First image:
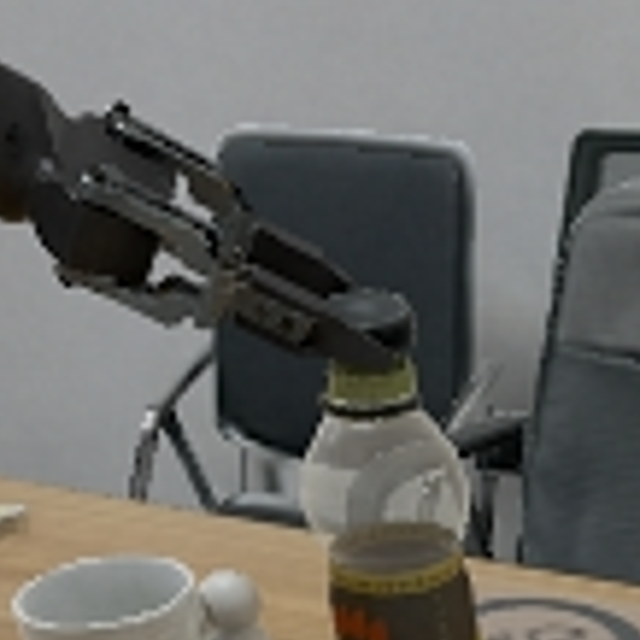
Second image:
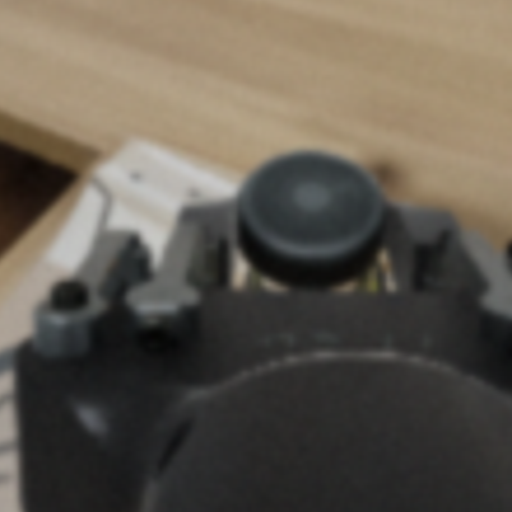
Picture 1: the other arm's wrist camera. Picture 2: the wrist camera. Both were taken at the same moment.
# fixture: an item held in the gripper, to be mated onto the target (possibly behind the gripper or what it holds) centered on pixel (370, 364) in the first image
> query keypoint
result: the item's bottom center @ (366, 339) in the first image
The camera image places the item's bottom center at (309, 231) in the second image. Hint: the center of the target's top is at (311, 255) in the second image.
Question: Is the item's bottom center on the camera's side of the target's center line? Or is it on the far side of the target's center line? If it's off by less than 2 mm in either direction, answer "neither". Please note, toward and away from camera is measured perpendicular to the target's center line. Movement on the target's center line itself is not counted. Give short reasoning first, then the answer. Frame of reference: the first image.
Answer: The first image: bottom at (366, 339), target at (370, 364)
The second image: bottom at (309, 231), target at (311, 255)
Let g be the gap along the axis, d the offset away from the first image's camera, and s the offset to the right in the first image
s ≈ 0.1 mm
In the first image it looks 9.6 mm out along the axis: 0.96 g + 0.28 d = 9.6
In the second image it looks 0.3 mm across the axis (right is positive): -1.0 d + 0.04 s = 0.3
Solving: g = 10.1 mm, d = -0.3 mm
Answer: neither

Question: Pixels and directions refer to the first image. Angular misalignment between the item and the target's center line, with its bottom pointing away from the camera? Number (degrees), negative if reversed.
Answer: 7
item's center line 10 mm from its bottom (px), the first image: (362, 314)
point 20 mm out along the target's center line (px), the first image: (362, 313)
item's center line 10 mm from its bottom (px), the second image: (311, 205)
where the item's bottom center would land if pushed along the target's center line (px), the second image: (313, 255)
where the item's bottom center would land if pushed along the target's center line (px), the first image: (370, 365)
